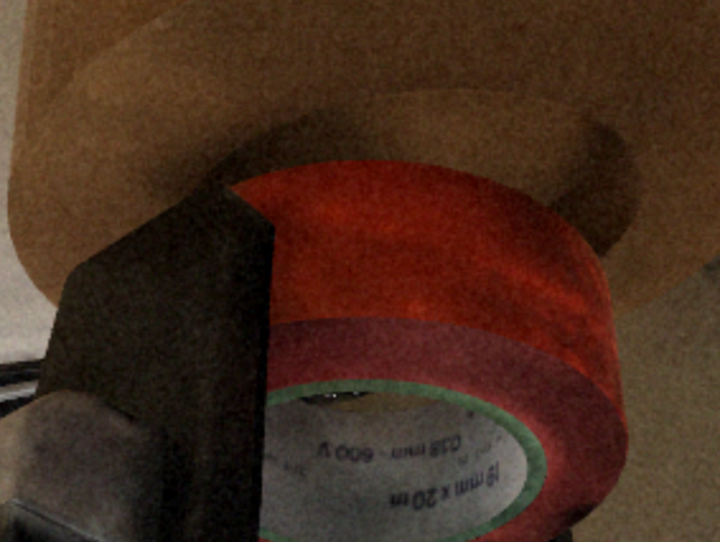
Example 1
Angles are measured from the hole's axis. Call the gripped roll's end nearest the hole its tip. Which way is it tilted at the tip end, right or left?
right

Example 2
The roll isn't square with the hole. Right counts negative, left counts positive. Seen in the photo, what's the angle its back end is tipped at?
5°

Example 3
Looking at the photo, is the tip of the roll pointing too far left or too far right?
It's pointing too far right.

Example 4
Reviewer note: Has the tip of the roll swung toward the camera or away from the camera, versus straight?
The tip has swung 14° away from the camera.

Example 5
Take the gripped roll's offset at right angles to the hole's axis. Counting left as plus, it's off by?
6.2 mm

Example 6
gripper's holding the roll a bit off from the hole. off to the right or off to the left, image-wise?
to the left

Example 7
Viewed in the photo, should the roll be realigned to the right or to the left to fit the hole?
Right

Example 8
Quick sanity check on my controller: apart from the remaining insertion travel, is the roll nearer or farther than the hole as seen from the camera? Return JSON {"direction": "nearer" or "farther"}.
{"direction": "farther"}

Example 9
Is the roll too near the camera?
No

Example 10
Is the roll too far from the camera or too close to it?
Too far from the camera, by 1.9 mm.
